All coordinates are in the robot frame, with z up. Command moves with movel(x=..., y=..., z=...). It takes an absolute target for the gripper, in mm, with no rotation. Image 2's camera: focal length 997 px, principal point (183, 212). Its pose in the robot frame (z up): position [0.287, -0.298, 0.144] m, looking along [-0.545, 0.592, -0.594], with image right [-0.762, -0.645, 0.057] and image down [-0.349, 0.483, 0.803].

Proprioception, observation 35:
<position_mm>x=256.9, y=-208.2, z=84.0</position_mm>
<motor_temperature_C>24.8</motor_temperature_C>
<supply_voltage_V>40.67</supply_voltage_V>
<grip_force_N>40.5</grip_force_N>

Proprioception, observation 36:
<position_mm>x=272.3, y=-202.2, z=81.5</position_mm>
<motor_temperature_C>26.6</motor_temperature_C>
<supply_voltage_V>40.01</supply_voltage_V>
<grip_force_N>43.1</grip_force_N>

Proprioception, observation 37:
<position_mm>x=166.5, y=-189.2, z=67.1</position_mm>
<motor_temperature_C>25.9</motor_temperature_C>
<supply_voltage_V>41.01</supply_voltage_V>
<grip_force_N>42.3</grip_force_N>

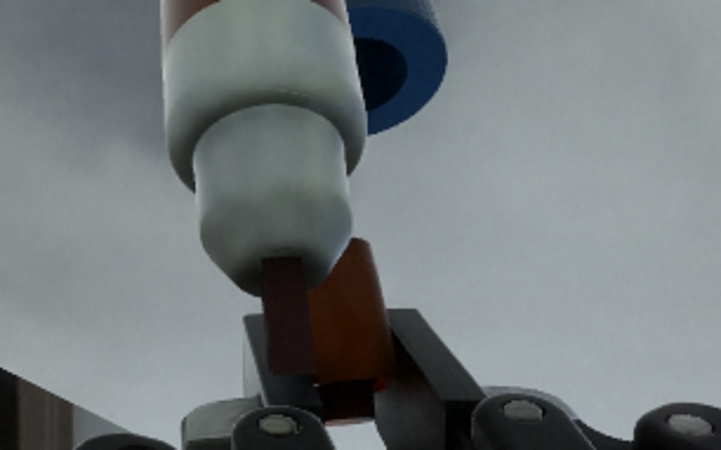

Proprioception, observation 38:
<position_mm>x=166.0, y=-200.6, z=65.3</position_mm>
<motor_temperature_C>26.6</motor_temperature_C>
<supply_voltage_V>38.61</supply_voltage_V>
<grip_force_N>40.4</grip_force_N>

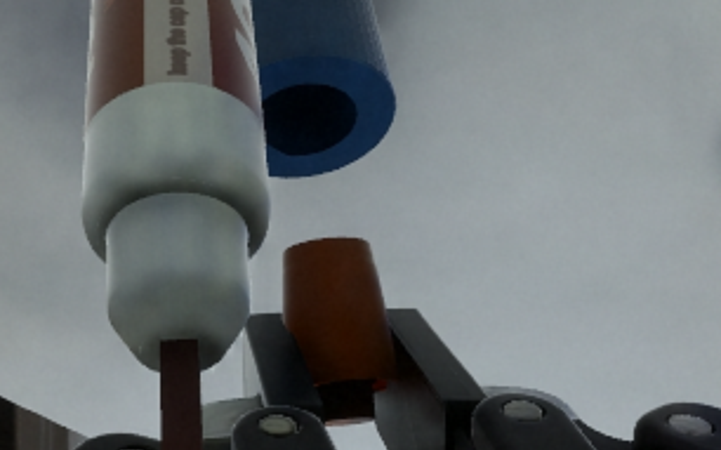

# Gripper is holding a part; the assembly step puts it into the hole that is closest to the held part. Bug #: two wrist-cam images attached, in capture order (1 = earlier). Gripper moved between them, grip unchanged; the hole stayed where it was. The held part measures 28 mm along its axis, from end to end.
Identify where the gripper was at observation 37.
x=166.5, y=-189.2, z=67.1

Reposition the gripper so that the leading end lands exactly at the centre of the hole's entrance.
movel(x=170.0, y=-203.5, z=41.0)
